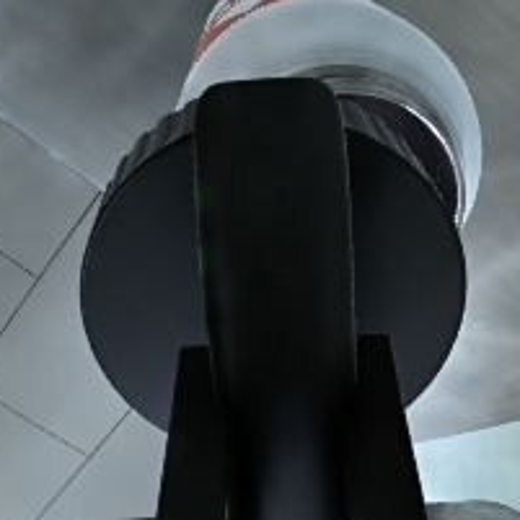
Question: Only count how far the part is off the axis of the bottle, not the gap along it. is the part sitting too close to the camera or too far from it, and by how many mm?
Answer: too close to the camera, 7 mm

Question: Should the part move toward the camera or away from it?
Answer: away

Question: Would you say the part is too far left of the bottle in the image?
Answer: Yes
